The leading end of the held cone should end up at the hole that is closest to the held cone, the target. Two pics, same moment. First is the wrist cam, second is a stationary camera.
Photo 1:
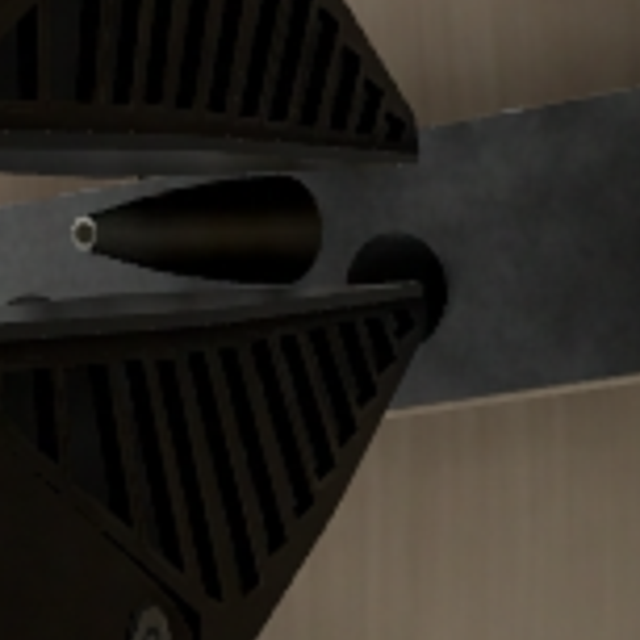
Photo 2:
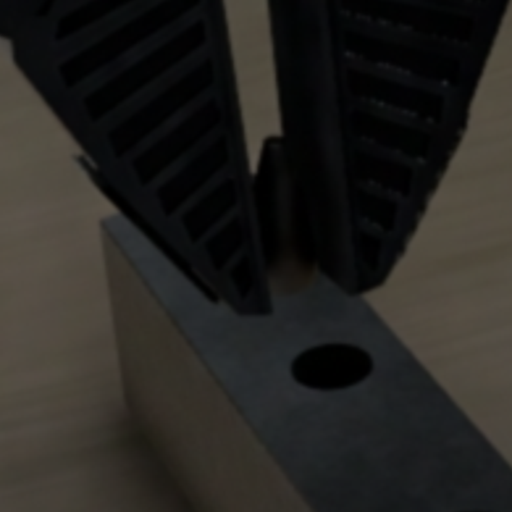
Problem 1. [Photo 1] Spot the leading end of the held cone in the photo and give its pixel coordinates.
[280, 229]
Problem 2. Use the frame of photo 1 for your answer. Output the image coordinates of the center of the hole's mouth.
[395, 291]
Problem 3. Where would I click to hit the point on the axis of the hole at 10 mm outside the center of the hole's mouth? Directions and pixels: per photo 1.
[321, 294]
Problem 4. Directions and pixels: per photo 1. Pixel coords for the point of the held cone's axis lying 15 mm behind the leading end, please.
[137, 232]
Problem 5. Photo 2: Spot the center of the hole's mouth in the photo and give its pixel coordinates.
[331, 366]
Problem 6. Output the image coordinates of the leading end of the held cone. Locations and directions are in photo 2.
[281, 274]
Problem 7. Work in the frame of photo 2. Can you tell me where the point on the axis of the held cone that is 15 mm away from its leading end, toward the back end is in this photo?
[275, 175]
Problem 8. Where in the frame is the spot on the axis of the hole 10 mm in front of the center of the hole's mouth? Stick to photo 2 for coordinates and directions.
[326, 302]
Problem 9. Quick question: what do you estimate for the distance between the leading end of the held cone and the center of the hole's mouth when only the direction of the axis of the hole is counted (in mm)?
15.4
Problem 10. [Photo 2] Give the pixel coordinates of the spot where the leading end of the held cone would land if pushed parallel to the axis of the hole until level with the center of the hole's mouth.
[290, 374]
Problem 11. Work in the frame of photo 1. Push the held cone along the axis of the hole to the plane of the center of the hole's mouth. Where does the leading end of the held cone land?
[397, 230]
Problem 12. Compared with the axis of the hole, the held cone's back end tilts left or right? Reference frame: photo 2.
Right
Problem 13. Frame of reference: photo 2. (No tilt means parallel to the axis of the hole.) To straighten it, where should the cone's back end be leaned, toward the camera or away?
It should be leaned away from the camera.
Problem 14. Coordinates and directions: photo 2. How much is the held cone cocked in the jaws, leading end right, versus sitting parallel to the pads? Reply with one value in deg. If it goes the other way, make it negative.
1
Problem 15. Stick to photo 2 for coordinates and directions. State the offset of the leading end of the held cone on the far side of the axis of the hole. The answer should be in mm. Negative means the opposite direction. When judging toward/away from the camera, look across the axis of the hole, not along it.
-0.9
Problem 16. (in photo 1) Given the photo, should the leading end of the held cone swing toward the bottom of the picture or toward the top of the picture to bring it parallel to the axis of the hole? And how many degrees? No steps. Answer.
1° down
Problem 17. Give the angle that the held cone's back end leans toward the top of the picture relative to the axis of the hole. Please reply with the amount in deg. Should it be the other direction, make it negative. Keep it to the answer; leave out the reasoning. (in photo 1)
-1
